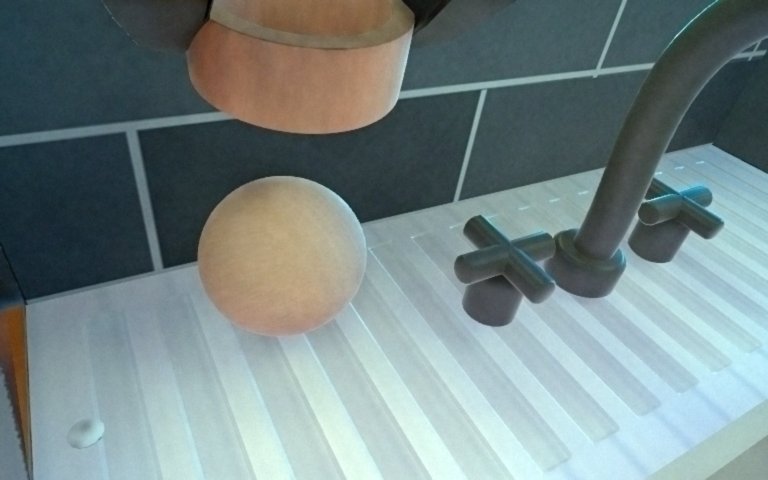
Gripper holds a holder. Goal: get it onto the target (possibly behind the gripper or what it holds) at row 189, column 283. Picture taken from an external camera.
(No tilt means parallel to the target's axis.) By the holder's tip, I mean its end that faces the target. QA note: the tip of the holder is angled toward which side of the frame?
Left

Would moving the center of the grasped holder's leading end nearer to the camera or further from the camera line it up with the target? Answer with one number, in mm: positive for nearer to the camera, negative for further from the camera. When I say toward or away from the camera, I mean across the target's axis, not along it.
-1

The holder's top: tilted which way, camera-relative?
Toward the camera.

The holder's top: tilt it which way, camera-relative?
Away from the camera.
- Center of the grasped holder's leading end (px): [298, 74]
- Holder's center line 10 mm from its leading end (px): [301, 24]
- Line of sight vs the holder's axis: 62 deg
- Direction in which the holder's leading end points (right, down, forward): [-0.17, 0.70, 0.70]
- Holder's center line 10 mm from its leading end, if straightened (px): [299, 22]
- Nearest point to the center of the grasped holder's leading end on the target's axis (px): [283, 71]
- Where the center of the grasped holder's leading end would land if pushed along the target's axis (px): [295, 192]
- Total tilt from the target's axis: 7 deg
